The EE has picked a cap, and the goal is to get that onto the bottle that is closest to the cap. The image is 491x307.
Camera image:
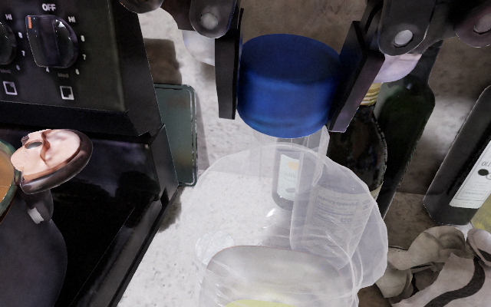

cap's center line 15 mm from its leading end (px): (286, 80)

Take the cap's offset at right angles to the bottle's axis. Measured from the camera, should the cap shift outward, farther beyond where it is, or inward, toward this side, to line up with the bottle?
Inward

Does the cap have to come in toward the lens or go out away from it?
in
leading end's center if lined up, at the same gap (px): (290, 116)
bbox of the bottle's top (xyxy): [249, 112, 329, 154]

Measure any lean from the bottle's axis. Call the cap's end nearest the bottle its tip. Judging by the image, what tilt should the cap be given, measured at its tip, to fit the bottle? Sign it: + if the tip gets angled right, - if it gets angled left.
5°

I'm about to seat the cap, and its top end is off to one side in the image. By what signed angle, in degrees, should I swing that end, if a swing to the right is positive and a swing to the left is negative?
-5°
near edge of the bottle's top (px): (287, 154)
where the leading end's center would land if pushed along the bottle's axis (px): (280, 122)
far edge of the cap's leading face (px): (284, 84)
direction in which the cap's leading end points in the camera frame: [-0.05, 0.69, 0.72]

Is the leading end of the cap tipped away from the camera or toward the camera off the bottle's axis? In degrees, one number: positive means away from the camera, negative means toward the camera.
9

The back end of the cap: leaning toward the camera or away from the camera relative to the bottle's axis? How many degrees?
9 degrees toward
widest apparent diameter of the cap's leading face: 92 px
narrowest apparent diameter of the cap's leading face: 54 px
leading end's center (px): (281, 108)
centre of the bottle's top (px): (288, 130)
